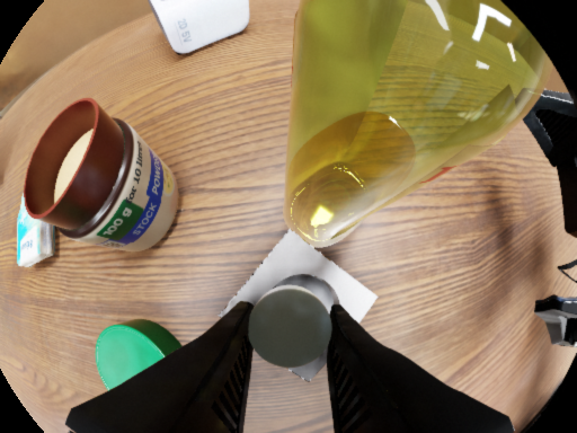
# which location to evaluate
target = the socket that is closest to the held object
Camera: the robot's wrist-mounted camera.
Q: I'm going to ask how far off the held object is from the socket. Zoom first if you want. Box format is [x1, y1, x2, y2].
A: [180, 210, 380, 410]
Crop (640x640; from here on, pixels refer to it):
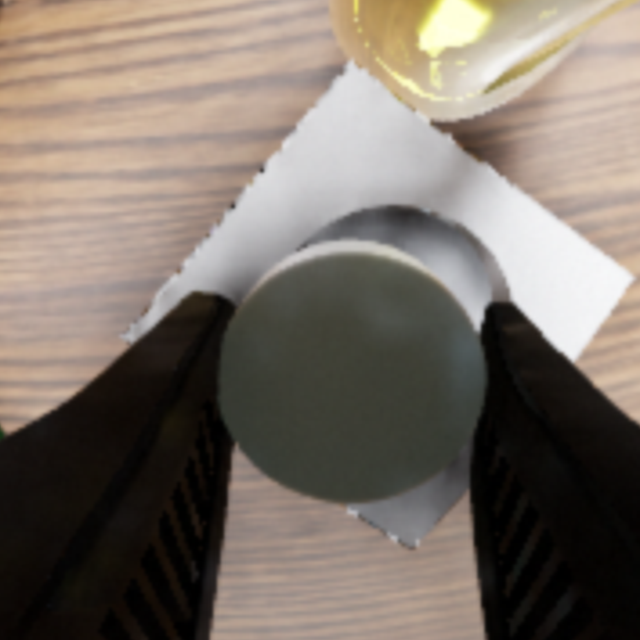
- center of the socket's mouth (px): (393, 325)
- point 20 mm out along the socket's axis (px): (407, 352)
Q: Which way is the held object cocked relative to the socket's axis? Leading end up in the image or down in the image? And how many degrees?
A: 0°
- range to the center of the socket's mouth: 11.1 cm
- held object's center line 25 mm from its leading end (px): (351, 393)
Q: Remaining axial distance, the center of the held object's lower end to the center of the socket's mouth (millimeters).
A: Can't tell exactly when looking along the axis: probably 0 to 6 mm. A side view would help.
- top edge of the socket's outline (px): (393, 205)
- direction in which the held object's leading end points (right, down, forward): [0.00, 0.25, 0.97]
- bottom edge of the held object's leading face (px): (349, 455)
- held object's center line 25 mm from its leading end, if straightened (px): (355, 394)
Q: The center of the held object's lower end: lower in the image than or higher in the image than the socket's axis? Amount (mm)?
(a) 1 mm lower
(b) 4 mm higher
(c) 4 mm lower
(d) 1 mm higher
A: c
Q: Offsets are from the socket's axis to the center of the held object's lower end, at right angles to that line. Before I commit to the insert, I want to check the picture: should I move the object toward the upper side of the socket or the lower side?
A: Move it toward the upper side in the picture.
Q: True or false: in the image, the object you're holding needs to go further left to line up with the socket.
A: False
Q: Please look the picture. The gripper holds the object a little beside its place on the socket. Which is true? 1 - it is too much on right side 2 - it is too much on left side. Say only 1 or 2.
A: 2
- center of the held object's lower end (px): (349, 351)
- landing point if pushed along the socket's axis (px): (349, 349)
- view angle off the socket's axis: 11°
